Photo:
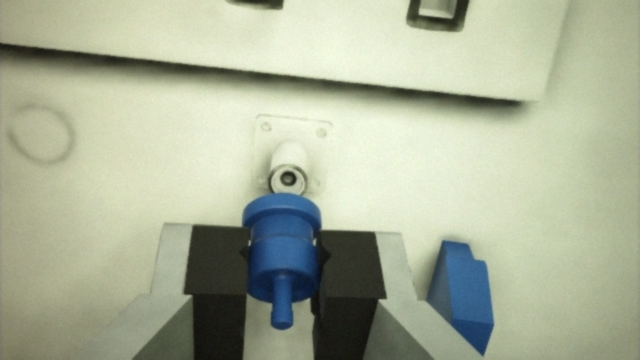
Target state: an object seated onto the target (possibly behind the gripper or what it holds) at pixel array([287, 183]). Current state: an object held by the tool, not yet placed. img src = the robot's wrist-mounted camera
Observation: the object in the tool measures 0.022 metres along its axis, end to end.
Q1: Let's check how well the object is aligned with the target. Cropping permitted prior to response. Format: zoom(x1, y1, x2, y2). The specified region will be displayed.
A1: zoom(150, 110, 390, 350)
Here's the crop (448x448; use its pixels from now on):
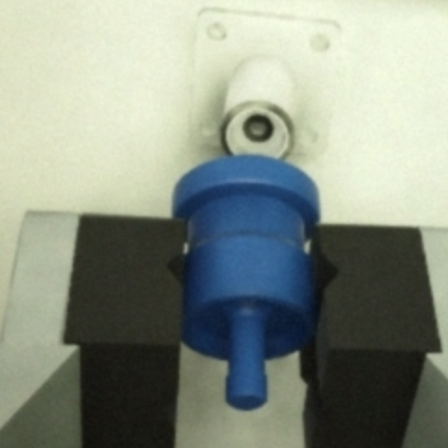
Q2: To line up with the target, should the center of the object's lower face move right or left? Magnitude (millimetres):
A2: right, 0.4 mm
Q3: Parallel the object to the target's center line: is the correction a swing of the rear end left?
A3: yes
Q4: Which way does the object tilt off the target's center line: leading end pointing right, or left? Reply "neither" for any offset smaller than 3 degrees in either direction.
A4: left
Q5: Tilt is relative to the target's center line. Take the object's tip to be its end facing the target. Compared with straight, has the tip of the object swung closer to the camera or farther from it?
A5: closer
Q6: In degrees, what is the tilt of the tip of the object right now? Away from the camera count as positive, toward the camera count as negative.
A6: -27.3°
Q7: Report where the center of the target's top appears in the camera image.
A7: (257, 137)
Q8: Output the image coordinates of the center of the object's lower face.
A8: (246, 195)
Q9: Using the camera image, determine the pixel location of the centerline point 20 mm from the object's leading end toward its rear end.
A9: (246, 378)
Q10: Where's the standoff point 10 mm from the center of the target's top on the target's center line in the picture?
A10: (252, 177)
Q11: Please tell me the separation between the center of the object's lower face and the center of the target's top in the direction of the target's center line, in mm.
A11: 14.1 mm
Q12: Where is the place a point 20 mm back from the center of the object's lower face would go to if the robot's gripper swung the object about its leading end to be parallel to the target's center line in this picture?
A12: (232, 303)
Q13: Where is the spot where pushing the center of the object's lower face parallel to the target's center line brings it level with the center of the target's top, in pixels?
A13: (253, 136)
